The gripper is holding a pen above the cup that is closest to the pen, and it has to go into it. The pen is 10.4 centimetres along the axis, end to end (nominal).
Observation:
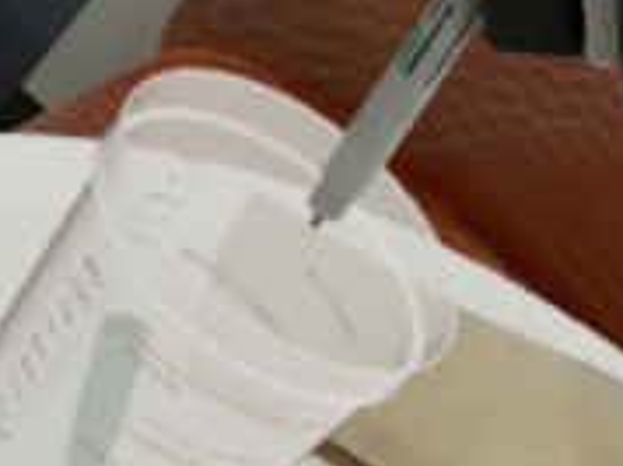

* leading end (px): (312, 227)
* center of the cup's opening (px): (297, 216)
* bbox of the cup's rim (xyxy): [125, 72, 453, 368]
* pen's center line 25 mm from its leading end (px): (362, 151)
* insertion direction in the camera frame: [-0.65, 0.64, 0.41]
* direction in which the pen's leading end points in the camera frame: [-0.55, 0.69, 0.46]

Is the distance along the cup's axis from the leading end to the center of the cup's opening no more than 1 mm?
yes
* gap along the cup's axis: 0.4 mm
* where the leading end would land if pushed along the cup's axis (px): (311, 228)

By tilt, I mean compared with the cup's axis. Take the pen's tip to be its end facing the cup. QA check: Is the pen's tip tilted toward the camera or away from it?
The tip is tilted 3° away from the camera.

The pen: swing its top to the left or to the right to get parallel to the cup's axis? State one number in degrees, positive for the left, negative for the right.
-6

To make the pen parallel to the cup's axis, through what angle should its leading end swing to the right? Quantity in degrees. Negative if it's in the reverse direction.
-6

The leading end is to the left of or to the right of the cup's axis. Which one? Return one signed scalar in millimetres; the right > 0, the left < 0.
4.2

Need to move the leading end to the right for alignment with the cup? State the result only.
no
